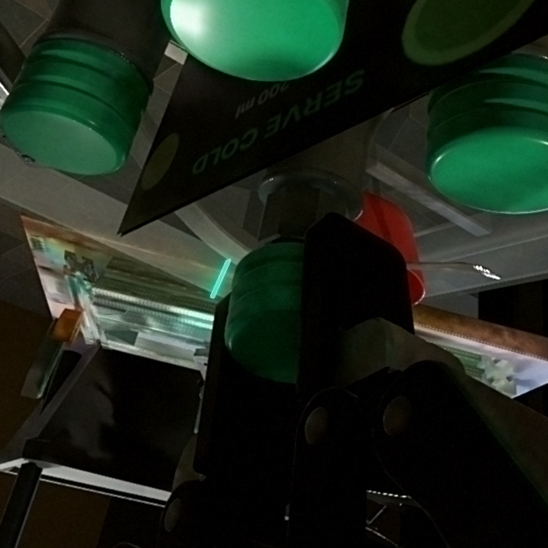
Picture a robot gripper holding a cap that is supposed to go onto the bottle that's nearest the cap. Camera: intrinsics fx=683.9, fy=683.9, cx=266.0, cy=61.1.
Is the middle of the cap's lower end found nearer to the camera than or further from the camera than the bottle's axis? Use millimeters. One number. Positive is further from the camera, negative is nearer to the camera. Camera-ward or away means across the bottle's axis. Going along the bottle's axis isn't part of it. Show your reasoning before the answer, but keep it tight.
Leading end at (294, 281), bottle at (300, 253)
Gap along the axis ≈ 10.0 mm
Pushed straight on, it lands at (302, 236)
Its miss has a component of 17.0 px nearer to the camera
Scale that way ≈ 1.81 px/mm
Offset = 17.0 / 1.81 = 9.4 mm
So: -9.4

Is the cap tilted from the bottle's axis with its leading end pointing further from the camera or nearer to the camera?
Further

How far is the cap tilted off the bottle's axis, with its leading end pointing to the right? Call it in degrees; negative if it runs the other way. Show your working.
Leading end at (294, 281)
10 mm back along its center line: (291, 324)
If it were straight, that would be at (285, 330)
The difference has a component of 4.3 px to the right
At about 5.09 px/mm, that's 4.3 / 5.09 = 0.8 mm
Its tail end leans asin(0.8 / 10) = 5° that way, so its leading end points to the left
So: -5

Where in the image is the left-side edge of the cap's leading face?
(233, 273)

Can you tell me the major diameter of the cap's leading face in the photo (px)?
123

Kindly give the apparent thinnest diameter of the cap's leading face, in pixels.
76

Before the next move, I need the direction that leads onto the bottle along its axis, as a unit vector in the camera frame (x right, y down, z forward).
[0.19, -0.77, 0.60]

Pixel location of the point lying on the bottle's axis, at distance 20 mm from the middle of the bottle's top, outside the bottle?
(284, 343)

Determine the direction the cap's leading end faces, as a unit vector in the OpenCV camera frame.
[0.09, -0.58, 0.81]

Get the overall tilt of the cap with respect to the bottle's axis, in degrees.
17
